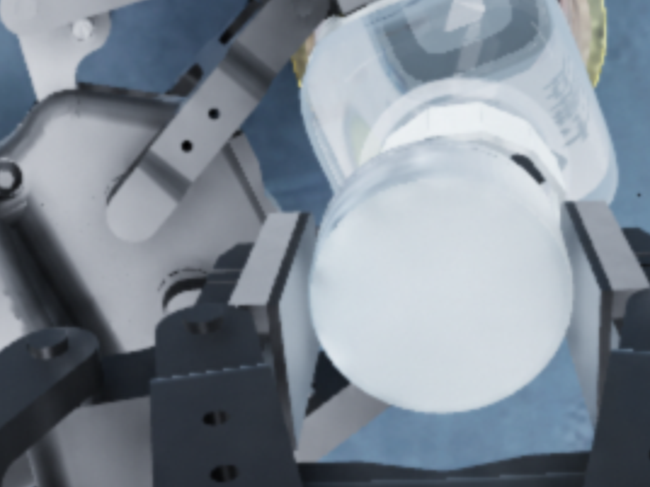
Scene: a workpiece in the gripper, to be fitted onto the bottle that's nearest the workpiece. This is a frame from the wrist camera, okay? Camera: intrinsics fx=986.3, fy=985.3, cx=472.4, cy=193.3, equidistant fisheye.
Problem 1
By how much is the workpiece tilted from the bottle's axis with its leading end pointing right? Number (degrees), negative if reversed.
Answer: -0.3

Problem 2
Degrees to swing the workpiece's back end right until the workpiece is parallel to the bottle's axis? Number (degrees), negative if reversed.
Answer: -0.3

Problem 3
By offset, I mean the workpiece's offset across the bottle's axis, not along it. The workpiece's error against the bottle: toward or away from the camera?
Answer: Away

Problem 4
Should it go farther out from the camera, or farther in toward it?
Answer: Farther in toward the camera, 3 mm.

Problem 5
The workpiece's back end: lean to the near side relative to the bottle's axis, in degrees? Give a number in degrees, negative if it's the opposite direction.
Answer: +4.4

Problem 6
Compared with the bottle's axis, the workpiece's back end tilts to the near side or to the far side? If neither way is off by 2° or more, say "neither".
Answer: Near side

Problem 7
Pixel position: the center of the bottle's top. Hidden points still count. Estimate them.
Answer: [467, 228]

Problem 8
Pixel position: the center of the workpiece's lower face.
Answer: [439, 256]

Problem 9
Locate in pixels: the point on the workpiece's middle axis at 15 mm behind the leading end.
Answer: [440, 294]

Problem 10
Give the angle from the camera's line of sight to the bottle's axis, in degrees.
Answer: 25.8°

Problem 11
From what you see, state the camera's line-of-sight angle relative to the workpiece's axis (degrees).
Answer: 22.9°

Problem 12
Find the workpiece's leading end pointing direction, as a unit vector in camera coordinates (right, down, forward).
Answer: [-0.04, -0.33, 0.94]

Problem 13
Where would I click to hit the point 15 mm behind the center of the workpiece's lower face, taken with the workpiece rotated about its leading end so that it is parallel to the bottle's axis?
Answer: [440, 301]

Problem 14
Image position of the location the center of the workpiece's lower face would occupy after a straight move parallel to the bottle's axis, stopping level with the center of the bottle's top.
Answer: [439, 247]

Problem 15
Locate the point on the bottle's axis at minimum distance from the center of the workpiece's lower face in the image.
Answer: [467, 236]
